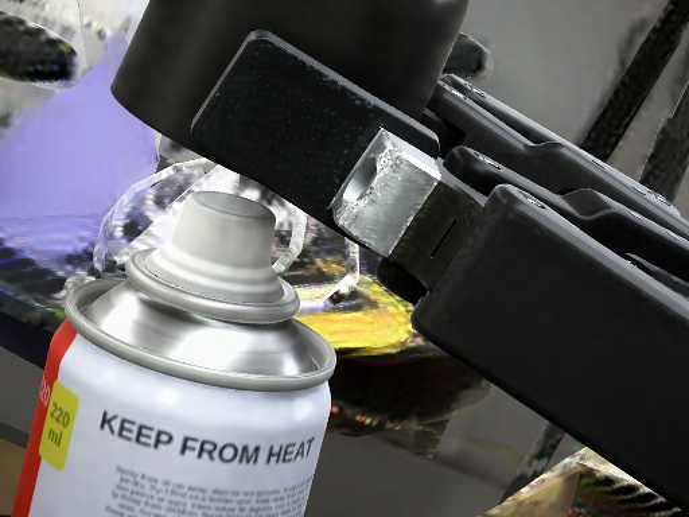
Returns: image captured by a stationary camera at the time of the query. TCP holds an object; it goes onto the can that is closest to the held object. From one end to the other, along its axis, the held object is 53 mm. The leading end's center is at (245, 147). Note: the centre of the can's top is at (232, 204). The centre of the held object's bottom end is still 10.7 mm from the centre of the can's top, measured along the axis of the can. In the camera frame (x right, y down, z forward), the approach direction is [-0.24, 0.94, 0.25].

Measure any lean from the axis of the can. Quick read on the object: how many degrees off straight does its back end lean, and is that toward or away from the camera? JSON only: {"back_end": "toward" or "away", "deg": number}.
{"back_end": "away", "deg": 2.6}
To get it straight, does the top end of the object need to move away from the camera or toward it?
Toward
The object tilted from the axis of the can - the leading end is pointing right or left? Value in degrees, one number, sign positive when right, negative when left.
-10.7
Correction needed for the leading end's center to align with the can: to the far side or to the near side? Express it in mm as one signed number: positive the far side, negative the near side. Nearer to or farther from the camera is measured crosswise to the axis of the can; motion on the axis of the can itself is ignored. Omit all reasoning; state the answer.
-0.1
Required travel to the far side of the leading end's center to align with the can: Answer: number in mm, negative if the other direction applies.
-0.1
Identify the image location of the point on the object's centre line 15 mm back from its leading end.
(280, 71)
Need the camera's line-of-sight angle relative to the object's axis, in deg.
79.9
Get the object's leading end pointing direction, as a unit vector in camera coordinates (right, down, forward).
[-0.41, 0.89, 0.20]
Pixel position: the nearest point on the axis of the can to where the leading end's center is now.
(245, 147)
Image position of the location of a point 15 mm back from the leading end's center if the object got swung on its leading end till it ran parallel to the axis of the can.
(265, 67)
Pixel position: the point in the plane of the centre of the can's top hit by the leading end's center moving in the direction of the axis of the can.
(231, 204)
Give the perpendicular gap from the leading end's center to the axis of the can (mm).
0.1
